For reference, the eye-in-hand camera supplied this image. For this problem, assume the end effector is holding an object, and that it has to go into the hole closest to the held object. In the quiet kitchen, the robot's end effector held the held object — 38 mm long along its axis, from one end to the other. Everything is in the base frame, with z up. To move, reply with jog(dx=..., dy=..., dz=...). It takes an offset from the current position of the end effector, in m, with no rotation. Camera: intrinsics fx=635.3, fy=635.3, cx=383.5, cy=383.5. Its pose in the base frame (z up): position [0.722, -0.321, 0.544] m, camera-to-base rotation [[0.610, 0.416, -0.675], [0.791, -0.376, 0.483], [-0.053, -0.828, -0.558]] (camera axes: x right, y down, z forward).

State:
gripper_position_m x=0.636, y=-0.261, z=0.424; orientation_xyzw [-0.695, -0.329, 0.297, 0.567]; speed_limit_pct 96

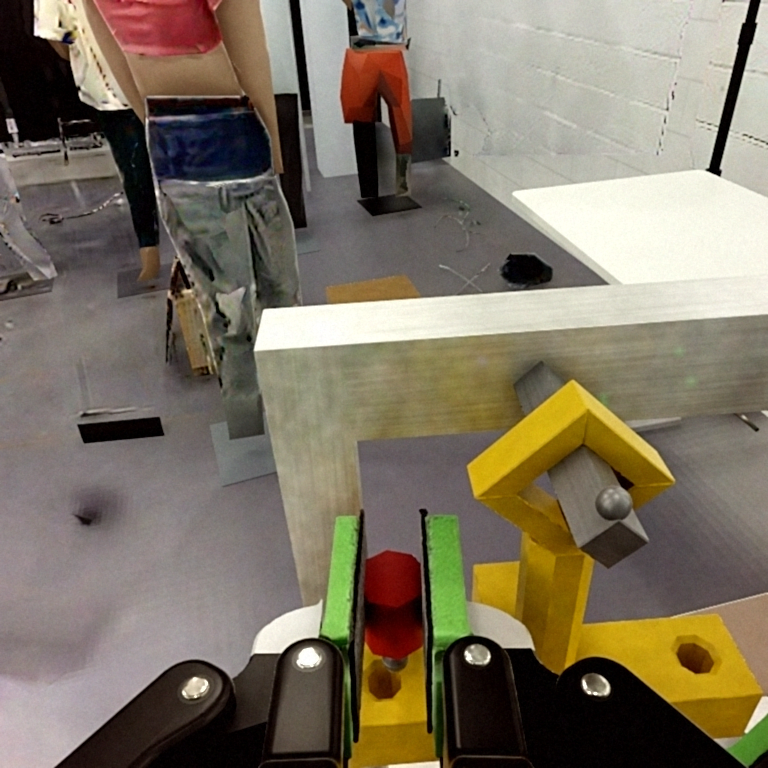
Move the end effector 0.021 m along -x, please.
jog(dx=-0.021, dy=0.000, dz=0.000)
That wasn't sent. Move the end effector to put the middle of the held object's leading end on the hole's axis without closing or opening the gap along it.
jog(dx=0.000, dy=-0.004, dz=0.000)
